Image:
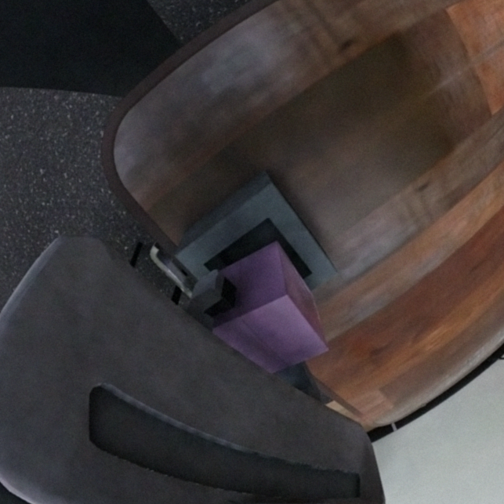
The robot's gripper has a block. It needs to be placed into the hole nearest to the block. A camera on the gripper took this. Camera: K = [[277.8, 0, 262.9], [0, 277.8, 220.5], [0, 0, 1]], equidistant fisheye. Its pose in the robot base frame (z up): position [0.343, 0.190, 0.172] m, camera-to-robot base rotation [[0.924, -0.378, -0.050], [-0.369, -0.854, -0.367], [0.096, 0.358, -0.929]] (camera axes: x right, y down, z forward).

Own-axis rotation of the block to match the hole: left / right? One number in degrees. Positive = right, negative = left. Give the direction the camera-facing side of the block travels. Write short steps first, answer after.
Across its leading end, its midline runs from [229, 301] to [296, 269]
Matched to the hole, that would run from [232, 303] to [294, 266]
So it's rolled about 6° right
Answer: -6
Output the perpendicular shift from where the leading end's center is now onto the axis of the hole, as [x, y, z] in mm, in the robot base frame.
[2.6, 9.6, 0.0]
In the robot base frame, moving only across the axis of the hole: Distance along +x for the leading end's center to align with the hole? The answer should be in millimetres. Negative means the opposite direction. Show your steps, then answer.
Move right ≈ 0.2 mm, along [0.97, -0.25, 0.00]
Move farther from the camera ≈ -9.9 mm, along [-0.25, -0.97, 0.00]
x: 0.2 × 0.97 + -9.9 × -0.25 = 2.7 mm
Answer: 2.7
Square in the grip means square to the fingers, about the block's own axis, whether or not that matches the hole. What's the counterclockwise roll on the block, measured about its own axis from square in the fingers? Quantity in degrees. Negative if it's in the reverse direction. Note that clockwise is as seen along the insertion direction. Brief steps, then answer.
Across its leading end, its midline runs from [229, 301] to [296, 269]
Square in the fingers, that would run from [232, 304] to [293, 265]
So it's rolled about 8° clockwise
Answer: -8
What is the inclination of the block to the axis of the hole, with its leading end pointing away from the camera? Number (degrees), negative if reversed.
-3
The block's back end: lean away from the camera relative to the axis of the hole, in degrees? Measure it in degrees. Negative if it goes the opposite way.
3
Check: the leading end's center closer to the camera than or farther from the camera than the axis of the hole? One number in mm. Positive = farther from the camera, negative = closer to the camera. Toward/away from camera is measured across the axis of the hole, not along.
9.9
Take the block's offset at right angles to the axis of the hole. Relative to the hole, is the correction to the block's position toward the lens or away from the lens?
Toward the lens
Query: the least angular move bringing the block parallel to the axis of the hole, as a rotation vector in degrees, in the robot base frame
[-3, 4, 0]
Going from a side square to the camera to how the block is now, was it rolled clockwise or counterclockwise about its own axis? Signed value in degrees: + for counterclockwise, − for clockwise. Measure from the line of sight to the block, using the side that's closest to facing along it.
28
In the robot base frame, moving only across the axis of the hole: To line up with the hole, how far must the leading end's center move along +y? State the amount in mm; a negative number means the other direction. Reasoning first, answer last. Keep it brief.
Move right ≈ 0.2 mm, along [0.97, -0.25, 0.00]
Move farther from the camera ≈ -9.9 mm, along [-0.25, -0.97, 0.00]
y: 0.2 × -0.25 + -9.9 × -0.97 = 9.6 mm
Answer: 9.6
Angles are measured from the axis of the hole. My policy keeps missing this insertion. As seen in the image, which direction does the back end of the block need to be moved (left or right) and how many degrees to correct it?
Right, 3 degrees
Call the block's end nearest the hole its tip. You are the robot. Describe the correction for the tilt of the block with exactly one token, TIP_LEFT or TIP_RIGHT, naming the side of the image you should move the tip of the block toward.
TIP_LEFT
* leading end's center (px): [261, 286]
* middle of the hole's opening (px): [259, 269]
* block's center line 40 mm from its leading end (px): [265, 332]
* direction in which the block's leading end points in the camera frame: [-0.05, -0.42, 0.91]
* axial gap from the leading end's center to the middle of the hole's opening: 4.7 mm
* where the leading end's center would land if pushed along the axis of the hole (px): [261, 282]
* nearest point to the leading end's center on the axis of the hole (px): [260, 273]
